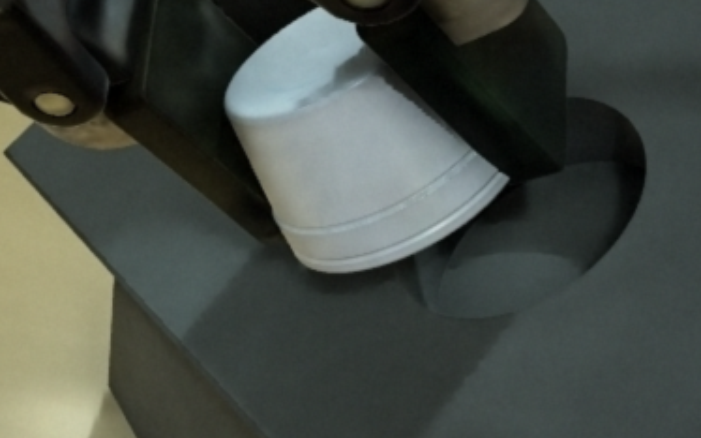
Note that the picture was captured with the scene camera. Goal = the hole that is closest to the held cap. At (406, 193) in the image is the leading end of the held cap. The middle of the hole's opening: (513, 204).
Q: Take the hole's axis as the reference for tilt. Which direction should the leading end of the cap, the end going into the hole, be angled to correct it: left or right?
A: right
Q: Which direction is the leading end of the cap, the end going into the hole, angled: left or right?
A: left
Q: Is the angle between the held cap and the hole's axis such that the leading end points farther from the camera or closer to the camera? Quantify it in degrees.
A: Closer, 13.5°
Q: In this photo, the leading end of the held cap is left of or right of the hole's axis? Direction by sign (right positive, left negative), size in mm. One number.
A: -10.2
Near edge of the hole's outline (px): (574, 281)
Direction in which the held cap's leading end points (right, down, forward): [0.49, 0.74, 0.45]
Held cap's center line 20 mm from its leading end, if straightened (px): (329, 93)
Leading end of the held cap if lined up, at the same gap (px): (479, 157)
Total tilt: 15.3°
